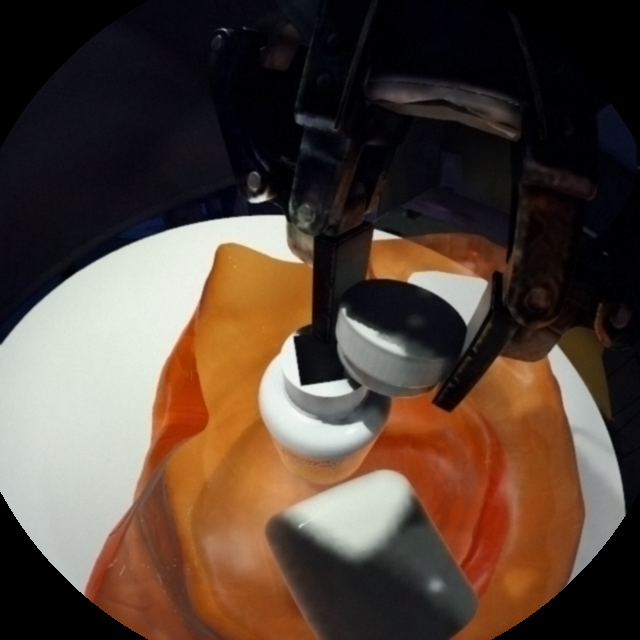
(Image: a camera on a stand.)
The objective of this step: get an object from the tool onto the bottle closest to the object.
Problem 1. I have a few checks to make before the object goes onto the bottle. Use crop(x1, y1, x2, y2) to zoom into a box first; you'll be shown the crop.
crop(220, 130, 610, 520)
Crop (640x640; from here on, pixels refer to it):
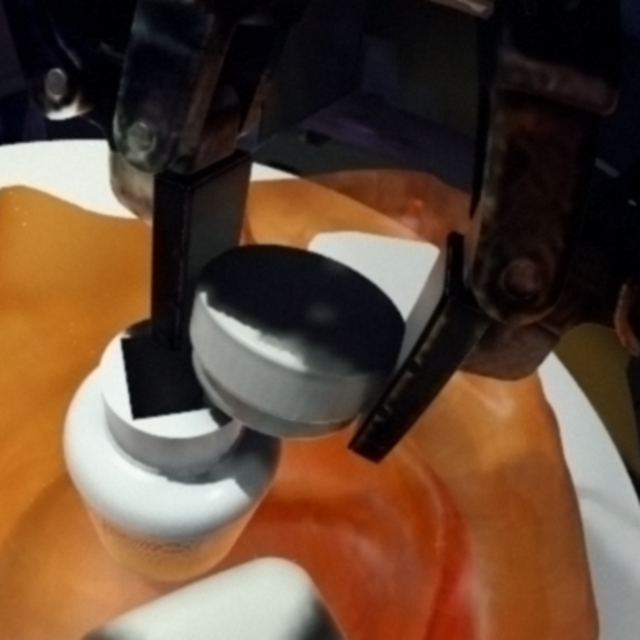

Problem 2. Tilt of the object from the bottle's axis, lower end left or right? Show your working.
Lower end at [282, 366]
10 mm back along its center line: [297, 326]
If it were straight, that would be at [294, 331]
The difference has a component of 3.1 px right
At about 5.35 px/mm, that's 3.1 / 5.35 = 0.6 mm
Its top leans asin(0.6 / 10) = 3° that way, so its lower end points left
So: left

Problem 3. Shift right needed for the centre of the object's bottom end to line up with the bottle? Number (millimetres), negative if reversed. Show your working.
Lower end at [282, 366], bottle at [177, 369]
Gap along the axis ≈ 4.0 mm
Pushed straight on, it lands at [277, 378]
Its miss has a component of 101.1 px right
Scale that way ≈ 4.89 px/mm
Offset = 101.1 / 4.89 = 20.7 mm
So: -20.7

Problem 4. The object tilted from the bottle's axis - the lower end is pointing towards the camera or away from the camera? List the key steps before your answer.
If it were straight, the object would be seen about 42° from end-on
It's seen about 51° from end-on
Its top leans 51 - 42 = 9° away from the camera, so its lower end points towards the camera
So: towards

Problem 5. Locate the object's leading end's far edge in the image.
[283, 314]

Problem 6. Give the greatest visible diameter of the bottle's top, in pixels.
154 px

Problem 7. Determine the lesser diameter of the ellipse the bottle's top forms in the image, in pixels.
122 px

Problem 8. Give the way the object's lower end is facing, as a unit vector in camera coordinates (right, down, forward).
[-0.10, 0.80, 0.59]

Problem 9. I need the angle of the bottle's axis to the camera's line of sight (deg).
38 degrees

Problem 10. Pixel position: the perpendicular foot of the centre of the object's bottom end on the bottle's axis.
[177, 356]
